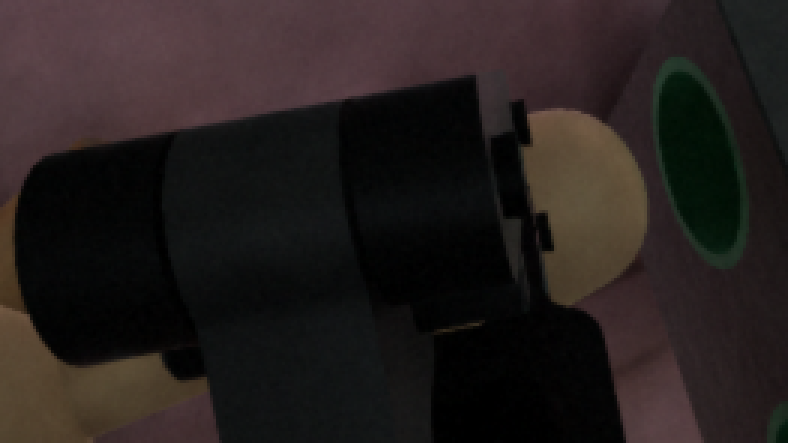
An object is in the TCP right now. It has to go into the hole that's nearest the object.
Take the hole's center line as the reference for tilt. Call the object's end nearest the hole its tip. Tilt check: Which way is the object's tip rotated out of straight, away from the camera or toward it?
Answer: The tip is rotated 1.8° away from the camera.
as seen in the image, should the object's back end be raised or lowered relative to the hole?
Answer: it should be raised.
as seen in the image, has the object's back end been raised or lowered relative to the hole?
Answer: it's been lowered.
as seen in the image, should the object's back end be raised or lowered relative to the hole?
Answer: it should be raised.
